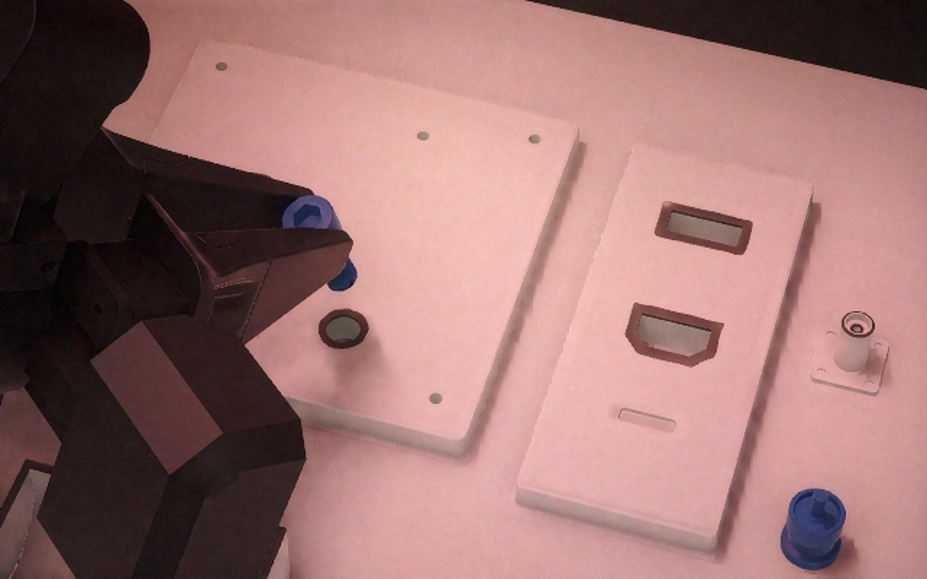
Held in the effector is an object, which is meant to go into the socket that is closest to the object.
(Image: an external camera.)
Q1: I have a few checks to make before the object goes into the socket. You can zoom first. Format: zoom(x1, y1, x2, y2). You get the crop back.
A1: zoom(270, 170, 460, 360)
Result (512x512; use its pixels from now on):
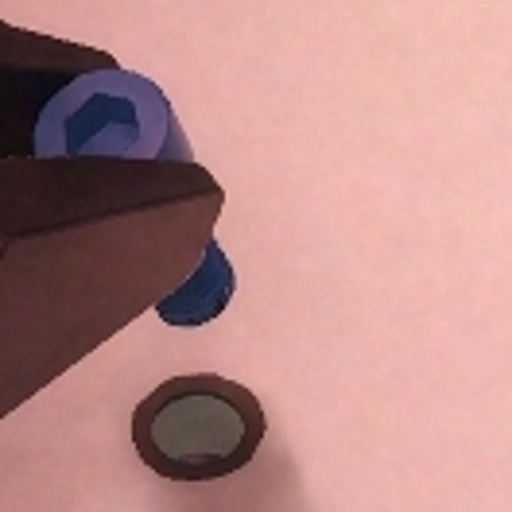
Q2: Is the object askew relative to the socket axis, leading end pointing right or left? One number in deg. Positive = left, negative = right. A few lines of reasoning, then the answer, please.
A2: Leading end at (194, 290)
20 mm back along its center line: (128, 177)
If it were straight, that would be at (188, 151)
The difference has a component of 60.7 px left
At about 11.15 px/mm, that's 60.7 / 11.15 = 5.4 mm
Its rear end leans asin(5.4 / 20) = 16° that way, so its leading end points right
Answer: -16
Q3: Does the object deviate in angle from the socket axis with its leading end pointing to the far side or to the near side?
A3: far side
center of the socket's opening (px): (197, 426)
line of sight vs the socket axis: 37°
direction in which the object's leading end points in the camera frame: [0.25, 0.50, 0.83]
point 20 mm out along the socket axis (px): (191, 295)
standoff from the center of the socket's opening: 19.9 mm
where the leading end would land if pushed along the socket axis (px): (200, 421)
